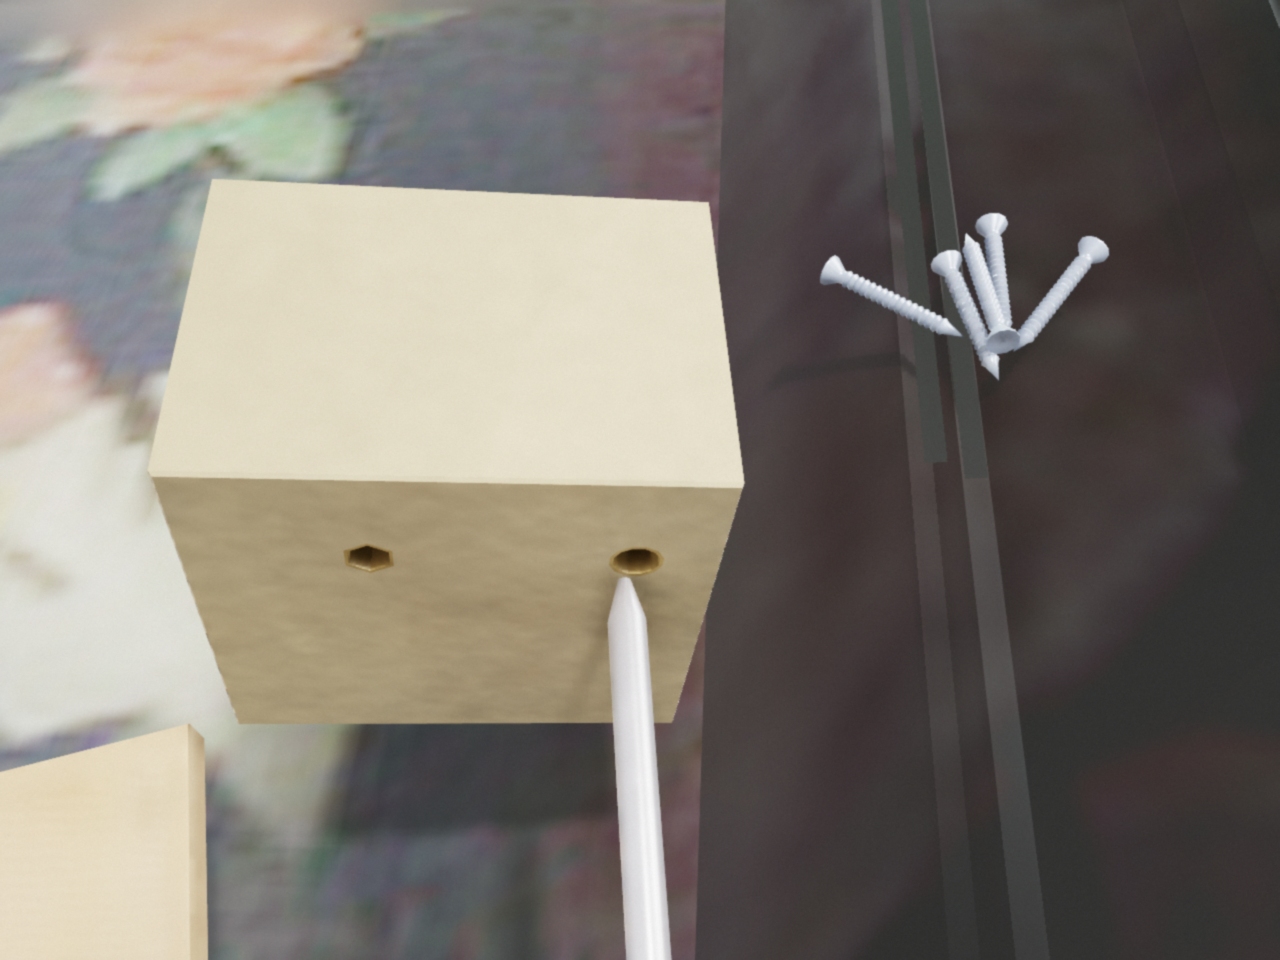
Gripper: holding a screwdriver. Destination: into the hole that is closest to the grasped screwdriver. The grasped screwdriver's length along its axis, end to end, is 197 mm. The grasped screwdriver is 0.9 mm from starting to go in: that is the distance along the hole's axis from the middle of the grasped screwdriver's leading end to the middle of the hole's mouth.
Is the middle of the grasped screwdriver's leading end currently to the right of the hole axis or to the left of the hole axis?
left
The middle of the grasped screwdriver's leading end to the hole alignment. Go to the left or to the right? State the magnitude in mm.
right, 1.8 mm
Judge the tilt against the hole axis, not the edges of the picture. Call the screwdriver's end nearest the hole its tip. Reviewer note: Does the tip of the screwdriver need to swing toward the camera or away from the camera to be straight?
The tip needs to swing 4° away from the camera.
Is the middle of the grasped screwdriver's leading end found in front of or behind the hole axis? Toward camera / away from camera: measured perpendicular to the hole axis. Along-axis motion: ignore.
behind
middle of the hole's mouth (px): (636, 561)
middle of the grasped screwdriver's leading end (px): (624, 580)
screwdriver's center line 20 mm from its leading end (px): (632, 720)
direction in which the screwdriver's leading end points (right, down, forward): [-0.06, -0.85, 0.53]
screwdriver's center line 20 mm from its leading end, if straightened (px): (631, 716)
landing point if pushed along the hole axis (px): (623, 574)
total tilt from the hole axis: 4 deg
